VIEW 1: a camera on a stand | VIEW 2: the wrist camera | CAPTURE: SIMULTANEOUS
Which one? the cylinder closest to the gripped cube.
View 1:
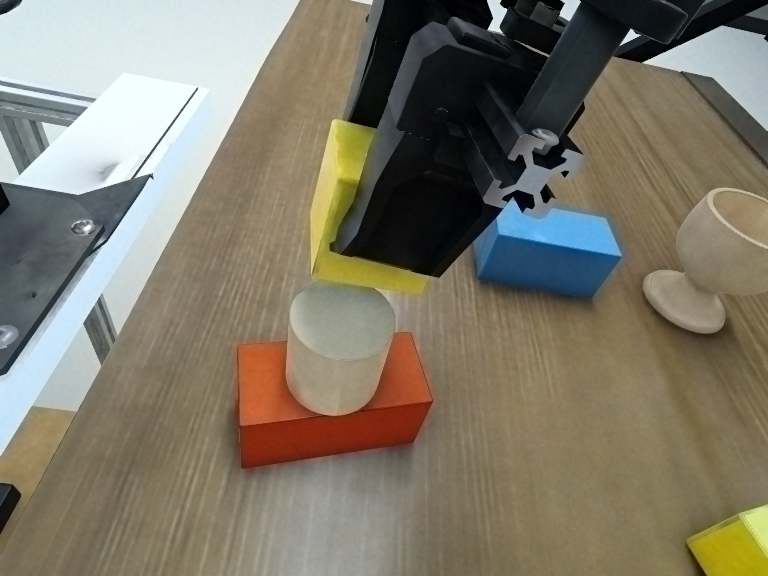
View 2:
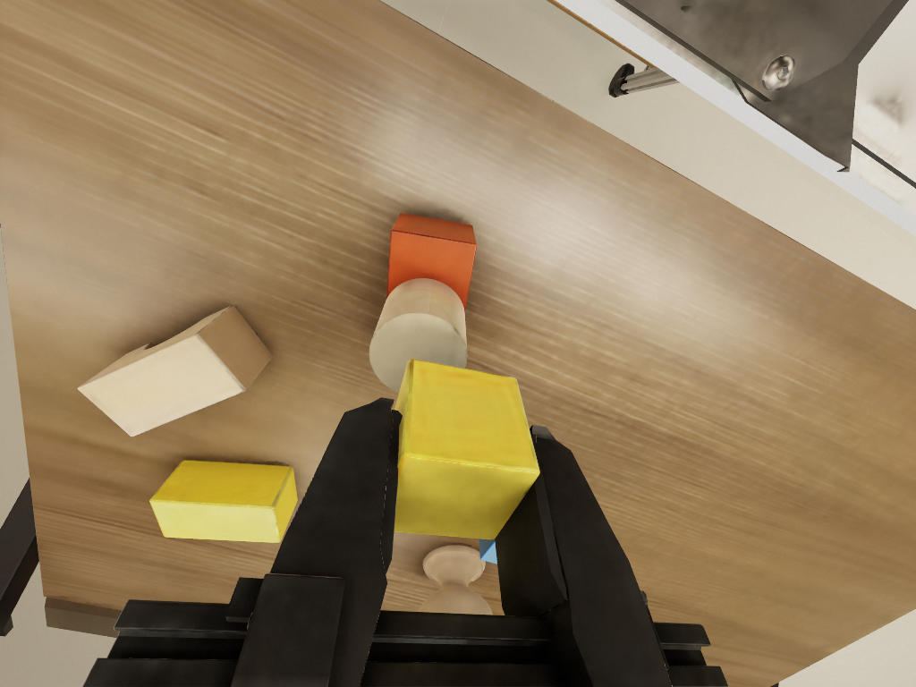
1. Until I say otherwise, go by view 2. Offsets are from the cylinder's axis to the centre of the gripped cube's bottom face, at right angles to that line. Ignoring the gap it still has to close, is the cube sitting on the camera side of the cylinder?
No

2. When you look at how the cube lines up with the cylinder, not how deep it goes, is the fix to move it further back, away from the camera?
No

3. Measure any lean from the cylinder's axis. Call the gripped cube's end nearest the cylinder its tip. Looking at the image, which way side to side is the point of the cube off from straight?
Left

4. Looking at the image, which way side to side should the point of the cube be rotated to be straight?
Right

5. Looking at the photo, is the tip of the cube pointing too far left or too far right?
It's pointing too far left.

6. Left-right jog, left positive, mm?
9.9 mm

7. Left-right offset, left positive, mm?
-9.9 mm

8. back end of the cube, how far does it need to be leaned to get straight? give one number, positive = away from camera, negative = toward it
-8°

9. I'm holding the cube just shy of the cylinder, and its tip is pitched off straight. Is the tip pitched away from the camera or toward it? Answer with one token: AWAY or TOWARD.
TOWARD
